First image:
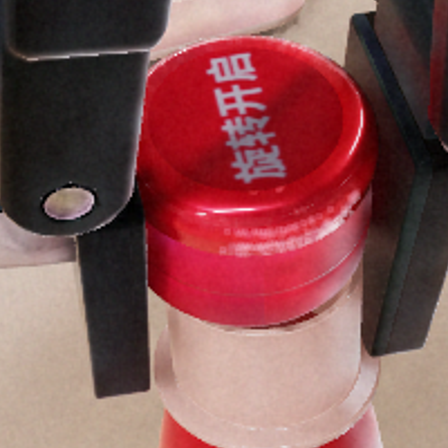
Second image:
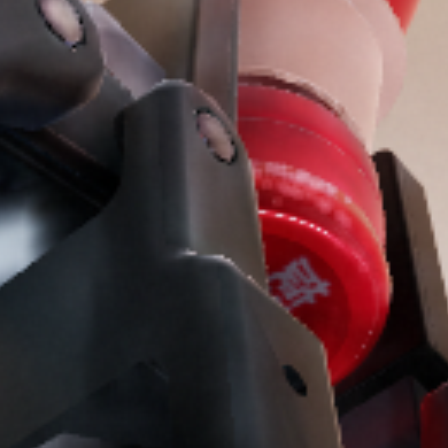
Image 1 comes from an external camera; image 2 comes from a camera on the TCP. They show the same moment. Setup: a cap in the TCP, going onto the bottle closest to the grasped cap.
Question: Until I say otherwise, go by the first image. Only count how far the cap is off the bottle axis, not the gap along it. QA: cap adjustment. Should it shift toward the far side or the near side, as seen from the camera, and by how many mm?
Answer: Near side, 2 mm
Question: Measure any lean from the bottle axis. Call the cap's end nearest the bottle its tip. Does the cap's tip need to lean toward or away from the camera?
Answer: It needs to lean toward the camera.
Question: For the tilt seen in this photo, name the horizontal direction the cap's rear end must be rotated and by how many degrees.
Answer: Left, 2°
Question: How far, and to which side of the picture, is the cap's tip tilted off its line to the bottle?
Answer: 2° to the left
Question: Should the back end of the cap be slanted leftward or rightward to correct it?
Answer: It should be slanted leftward.
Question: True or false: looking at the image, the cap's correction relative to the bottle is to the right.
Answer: True
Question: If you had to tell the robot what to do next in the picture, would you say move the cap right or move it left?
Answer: I'd say move it right.
